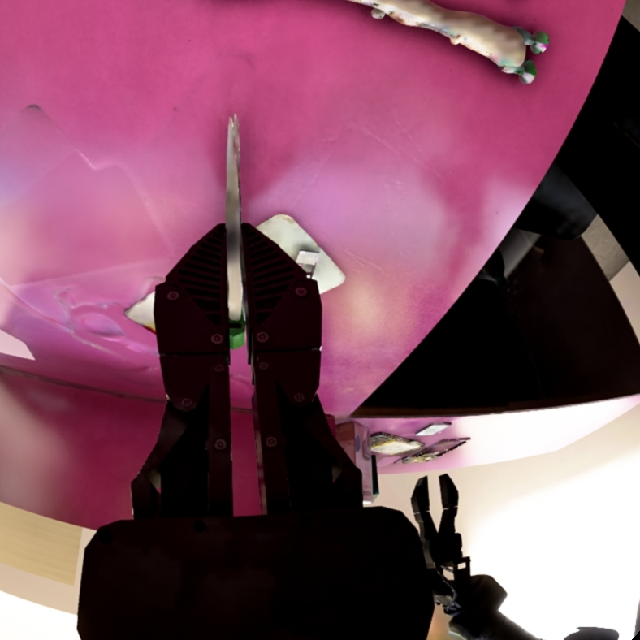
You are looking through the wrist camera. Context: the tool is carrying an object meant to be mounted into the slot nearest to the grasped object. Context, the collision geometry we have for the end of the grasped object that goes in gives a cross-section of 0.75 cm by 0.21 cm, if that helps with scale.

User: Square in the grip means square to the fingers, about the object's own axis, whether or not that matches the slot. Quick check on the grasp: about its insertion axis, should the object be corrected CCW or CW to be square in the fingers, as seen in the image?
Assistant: CCW

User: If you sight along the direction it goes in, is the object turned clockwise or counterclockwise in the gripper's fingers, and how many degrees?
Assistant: Clockwise, 10 degrees

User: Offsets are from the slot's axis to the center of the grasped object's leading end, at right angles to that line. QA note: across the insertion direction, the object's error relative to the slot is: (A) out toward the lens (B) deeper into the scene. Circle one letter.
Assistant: B

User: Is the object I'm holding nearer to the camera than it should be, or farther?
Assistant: It's farther than it should be.

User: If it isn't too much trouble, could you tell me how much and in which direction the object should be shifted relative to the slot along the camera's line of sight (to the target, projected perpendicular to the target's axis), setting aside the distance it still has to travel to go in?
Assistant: 4.1 mm toward the camera
